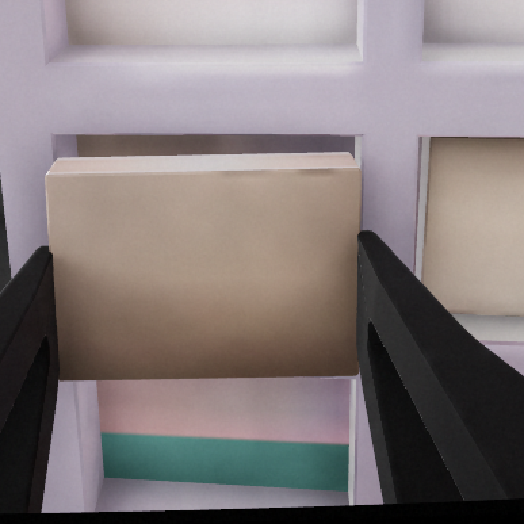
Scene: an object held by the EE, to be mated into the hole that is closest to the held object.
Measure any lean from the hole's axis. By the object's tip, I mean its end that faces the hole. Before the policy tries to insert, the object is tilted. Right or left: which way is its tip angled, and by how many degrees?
Left, 4.5 degrees

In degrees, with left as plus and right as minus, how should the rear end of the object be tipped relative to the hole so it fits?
+4.5°

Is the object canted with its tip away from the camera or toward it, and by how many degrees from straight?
Tip away from the camera, 6.8°

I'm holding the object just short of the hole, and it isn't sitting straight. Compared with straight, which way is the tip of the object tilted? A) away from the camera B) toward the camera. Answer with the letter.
A

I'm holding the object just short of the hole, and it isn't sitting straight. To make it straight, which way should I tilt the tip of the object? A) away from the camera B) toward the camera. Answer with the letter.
B
